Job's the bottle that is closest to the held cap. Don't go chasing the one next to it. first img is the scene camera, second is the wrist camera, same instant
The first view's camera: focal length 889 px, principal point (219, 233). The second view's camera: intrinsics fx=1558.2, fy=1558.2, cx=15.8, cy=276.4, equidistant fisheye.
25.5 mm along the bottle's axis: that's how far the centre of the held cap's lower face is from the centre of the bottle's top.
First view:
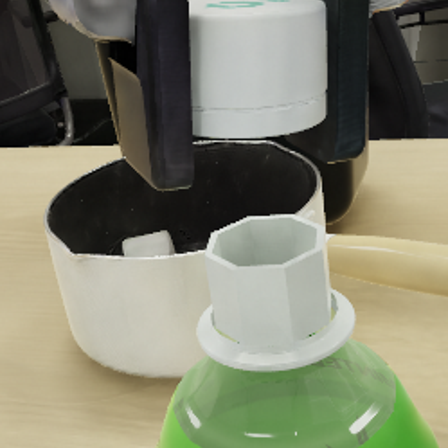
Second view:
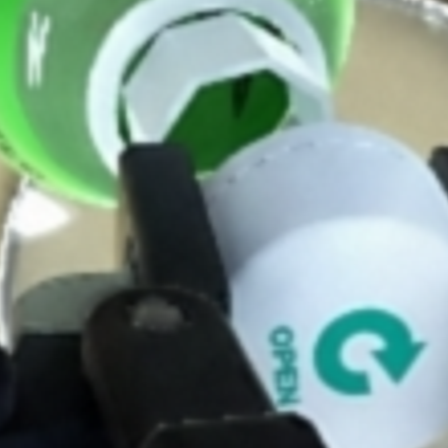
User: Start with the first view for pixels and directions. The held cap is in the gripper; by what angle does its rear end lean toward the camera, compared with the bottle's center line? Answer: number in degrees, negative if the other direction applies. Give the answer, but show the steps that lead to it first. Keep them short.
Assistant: Leading end at (244, 118)
20 mm back along its center line: (241, 6)
If it were straight, that would be at (231, 9)
The difference has a component of 2.2 px away from the camera
At about 1.21 px/mm, that's 2.2 / 1.21 = 1.8 mm
Its rear end leans asin(1.8 / 20) = 5° that way, so its leading end points toward the camera
Answer: -5

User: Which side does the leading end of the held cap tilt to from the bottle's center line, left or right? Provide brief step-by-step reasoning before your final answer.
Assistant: Leading end at (244, 118)
20 mm back along its center line: (241, 6)
If it were straight, that would be at (231, 9)
The difference has a component of 10.9 px right
At about 5.73 px/mm, that's 10.9 / 5.73 = 1.9 mm
Its rear end leans asin(1.9 / 20) = 5° that way, so its leading end points left
Answer: Left
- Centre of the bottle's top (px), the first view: (264, 240)
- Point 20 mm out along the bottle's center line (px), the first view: (252, 145)
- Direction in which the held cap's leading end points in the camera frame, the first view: [0.04, 0.93, 0.36]
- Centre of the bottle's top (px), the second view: (247, 153)
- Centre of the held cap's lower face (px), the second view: (316, 248)
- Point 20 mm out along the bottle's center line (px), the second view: (294, 224)
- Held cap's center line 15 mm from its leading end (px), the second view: (341, 322)
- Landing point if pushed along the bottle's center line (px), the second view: (254, 155)
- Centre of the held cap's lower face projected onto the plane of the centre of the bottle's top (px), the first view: (260, 241)
